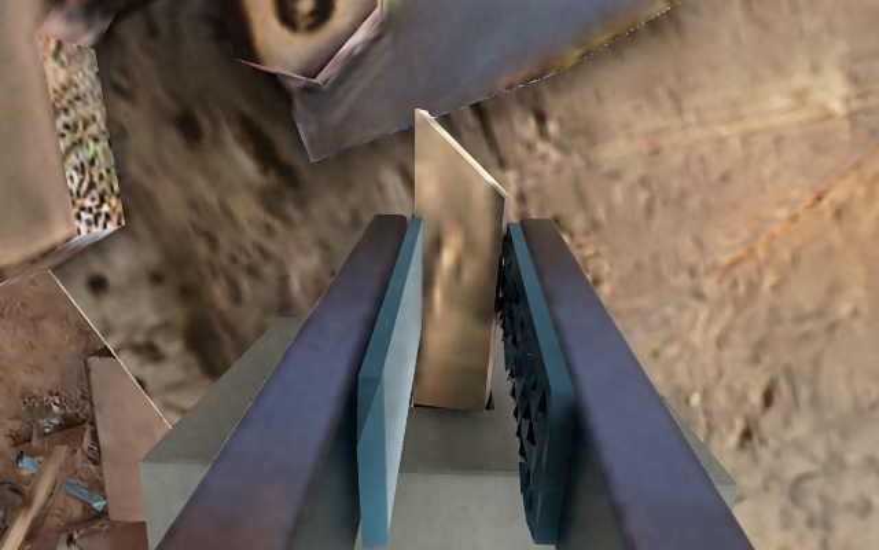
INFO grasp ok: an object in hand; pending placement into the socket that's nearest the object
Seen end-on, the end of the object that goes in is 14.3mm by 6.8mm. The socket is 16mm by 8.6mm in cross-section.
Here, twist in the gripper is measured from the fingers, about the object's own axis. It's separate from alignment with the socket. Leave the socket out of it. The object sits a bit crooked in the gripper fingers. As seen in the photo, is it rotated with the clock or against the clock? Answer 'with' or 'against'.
with
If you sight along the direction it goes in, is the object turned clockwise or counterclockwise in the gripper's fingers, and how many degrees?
Clockwise, 11 degrees
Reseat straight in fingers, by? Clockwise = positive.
-11°
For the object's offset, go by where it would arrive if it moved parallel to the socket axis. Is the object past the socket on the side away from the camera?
No
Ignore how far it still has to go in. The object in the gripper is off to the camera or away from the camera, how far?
To the camera, 3.5 mm.
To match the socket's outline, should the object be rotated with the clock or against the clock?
against
